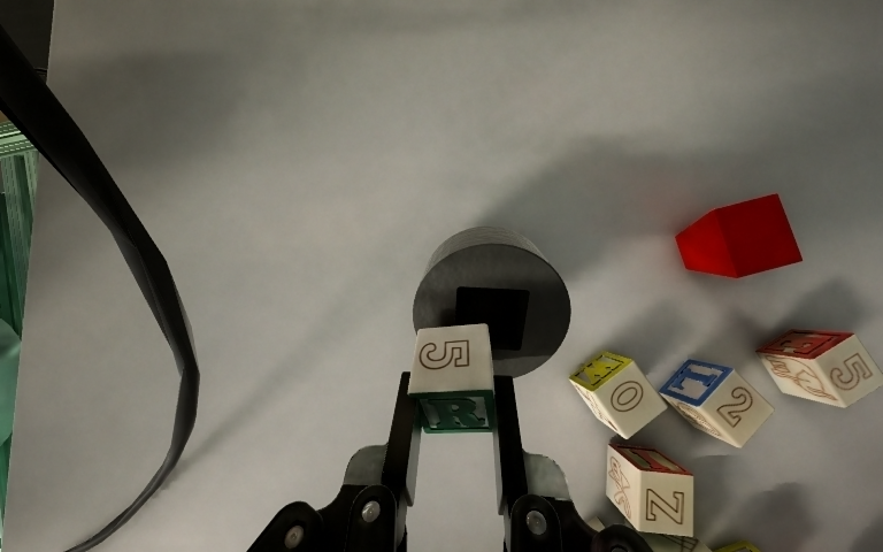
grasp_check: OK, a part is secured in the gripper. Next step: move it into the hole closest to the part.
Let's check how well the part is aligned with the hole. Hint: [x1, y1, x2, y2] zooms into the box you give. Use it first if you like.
[370, 210, 610, 450]
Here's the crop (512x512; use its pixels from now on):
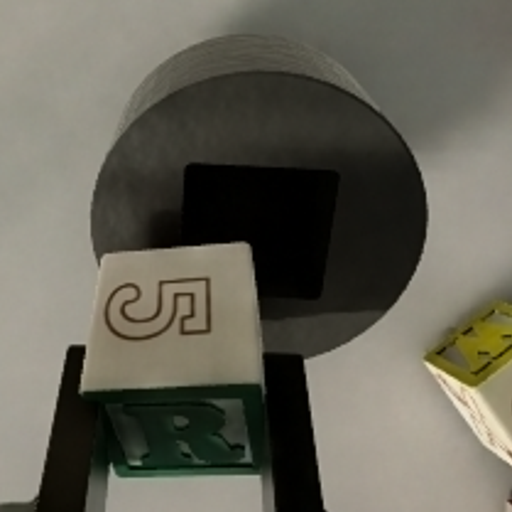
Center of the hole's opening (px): (255,233)
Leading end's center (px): (184,295)
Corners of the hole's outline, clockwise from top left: (183,162), (340,170), (321,300), (177,291)
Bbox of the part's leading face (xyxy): [99, 239, 262, 342]
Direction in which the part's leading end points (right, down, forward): [0.07, -0.60, 0.80]
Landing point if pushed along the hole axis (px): (185,276)
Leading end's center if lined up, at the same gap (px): (257,251)

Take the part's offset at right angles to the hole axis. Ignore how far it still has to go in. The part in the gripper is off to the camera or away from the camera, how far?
Away from the camera, 10.2 mm.

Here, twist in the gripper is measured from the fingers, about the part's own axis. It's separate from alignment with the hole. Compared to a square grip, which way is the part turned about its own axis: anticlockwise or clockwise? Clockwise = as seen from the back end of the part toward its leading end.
Anticlockwise

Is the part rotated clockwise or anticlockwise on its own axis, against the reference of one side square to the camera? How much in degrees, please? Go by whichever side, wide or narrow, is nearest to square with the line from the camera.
10.0 deg anticlockwise

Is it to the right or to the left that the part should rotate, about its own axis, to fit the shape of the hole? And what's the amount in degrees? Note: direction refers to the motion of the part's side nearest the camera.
10.9 deg right

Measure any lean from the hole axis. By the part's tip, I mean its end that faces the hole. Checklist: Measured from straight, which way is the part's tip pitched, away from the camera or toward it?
The tip is pitched 15.2° toward the camera.

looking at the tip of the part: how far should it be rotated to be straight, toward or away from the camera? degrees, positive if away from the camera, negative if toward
+15.2°
